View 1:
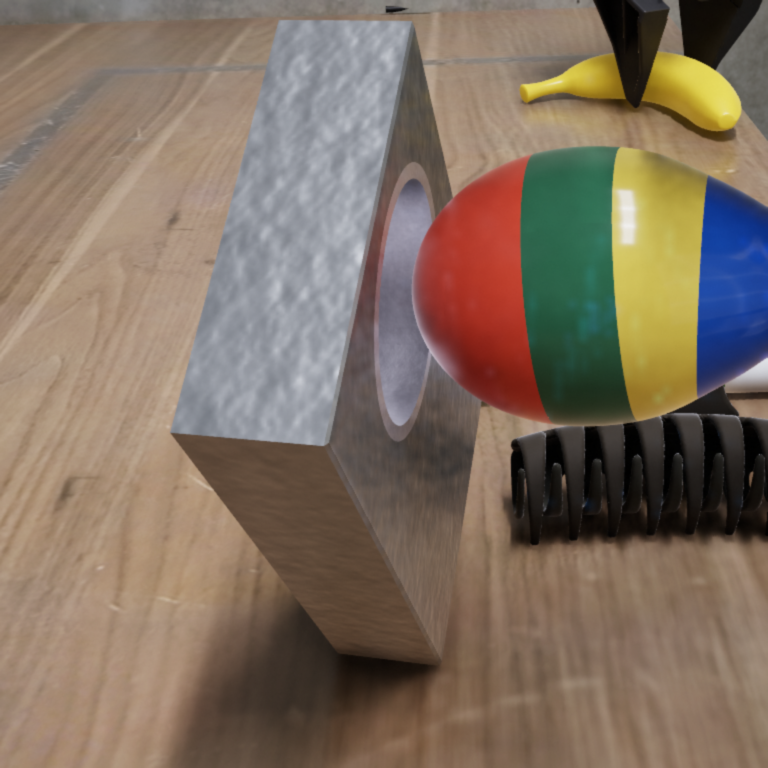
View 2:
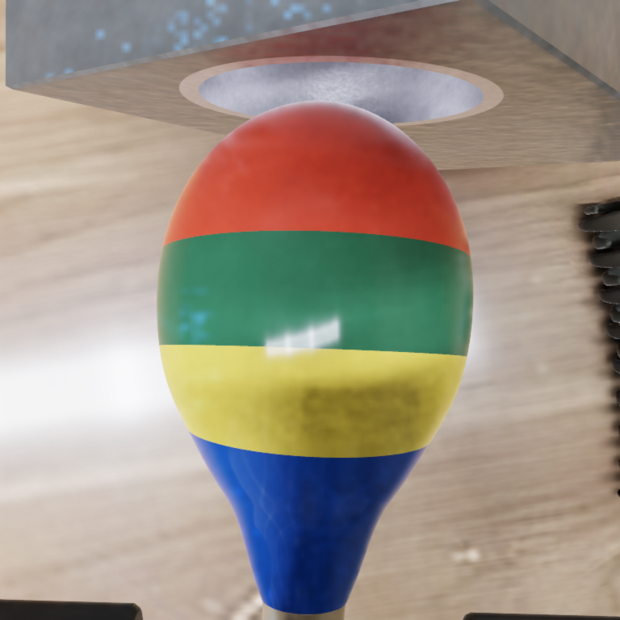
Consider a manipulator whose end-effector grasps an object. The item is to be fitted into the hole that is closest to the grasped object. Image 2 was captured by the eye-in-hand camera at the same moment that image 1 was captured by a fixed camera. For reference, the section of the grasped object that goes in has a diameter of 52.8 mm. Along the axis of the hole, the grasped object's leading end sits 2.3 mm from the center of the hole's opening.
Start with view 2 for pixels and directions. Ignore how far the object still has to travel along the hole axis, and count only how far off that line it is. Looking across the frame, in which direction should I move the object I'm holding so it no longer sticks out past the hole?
To the right.

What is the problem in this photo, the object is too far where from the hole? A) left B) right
A

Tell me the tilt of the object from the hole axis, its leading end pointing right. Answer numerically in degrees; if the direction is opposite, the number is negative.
0

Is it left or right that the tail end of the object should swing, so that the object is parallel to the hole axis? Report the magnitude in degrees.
0°

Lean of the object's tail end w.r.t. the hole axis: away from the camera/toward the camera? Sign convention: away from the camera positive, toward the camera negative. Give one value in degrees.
-5

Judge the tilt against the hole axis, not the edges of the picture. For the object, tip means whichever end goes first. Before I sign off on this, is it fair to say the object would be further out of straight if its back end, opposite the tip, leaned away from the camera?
No

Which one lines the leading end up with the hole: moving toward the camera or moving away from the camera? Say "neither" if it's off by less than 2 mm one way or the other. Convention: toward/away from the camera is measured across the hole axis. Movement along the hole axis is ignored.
away

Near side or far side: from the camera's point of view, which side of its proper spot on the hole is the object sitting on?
Near side

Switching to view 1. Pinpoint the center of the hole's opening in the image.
(409, 302)

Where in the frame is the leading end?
(415, 291)

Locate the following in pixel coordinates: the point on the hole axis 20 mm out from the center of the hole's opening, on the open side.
(500, 308)

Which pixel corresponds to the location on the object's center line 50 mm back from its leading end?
(653, 286)

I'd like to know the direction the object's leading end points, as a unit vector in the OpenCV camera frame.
[-0.96, 0.00, 0.28]

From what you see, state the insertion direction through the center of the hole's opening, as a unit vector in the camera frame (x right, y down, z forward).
[-0.97, -0.07, 0.23]

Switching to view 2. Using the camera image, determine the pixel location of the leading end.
(322, 106)

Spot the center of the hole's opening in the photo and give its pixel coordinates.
(340, 98)

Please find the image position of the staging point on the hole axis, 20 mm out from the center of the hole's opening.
(336, 204)

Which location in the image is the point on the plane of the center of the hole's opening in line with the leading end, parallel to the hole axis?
(322, 93)

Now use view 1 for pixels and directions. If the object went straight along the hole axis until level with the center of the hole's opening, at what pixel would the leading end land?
(404, 291)

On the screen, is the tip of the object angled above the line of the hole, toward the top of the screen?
No

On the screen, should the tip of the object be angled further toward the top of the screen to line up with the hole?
Yes

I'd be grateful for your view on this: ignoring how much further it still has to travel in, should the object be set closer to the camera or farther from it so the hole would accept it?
farther

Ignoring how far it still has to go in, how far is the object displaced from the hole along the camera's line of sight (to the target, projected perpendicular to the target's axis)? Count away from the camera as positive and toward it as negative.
-4.7 mm

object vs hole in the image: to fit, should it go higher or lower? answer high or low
low

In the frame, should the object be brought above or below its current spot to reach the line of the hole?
Below
